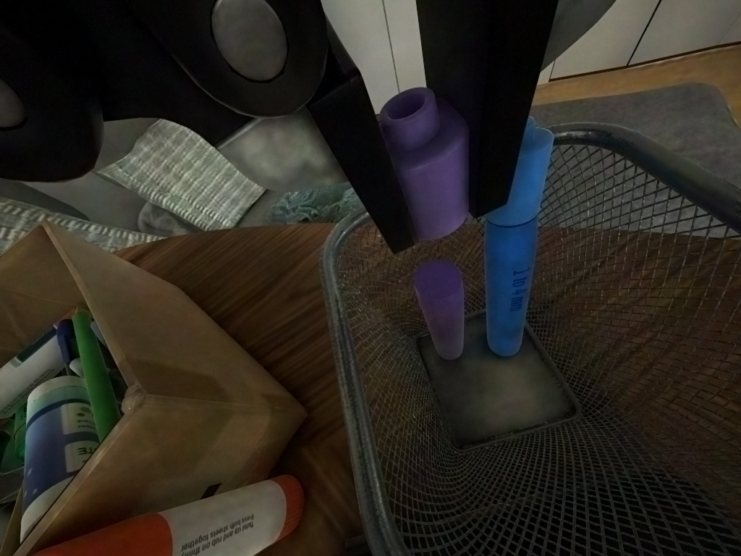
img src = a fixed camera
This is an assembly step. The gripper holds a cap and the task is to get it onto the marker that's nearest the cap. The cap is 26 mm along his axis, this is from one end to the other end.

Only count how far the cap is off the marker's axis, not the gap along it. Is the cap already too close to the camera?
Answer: No
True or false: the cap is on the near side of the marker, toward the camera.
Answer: False
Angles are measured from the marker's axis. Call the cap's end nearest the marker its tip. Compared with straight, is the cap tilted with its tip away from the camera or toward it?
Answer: It's tilted with its tip away from the camera.
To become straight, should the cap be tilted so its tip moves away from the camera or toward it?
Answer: It should be tilted so its tip moves toward the camera.
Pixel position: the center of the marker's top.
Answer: (437, 278)
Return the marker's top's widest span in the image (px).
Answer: 48
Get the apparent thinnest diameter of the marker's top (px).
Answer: 41
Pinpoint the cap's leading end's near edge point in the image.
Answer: (437, 240)
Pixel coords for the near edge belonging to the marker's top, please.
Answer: (439, 299)
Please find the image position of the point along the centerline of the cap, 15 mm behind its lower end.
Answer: (420, 162)
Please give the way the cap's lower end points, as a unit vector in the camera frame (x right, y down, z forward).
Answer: [0.37, 0.43, 0.82]
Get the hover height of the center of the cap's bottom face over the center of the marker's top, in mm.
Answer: 28
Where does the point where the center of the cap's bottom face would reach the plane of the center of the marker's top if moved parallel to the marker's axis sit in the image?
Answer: (439, 272)
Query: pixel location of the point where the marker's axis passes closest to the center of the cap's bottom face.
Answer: (429, 220)
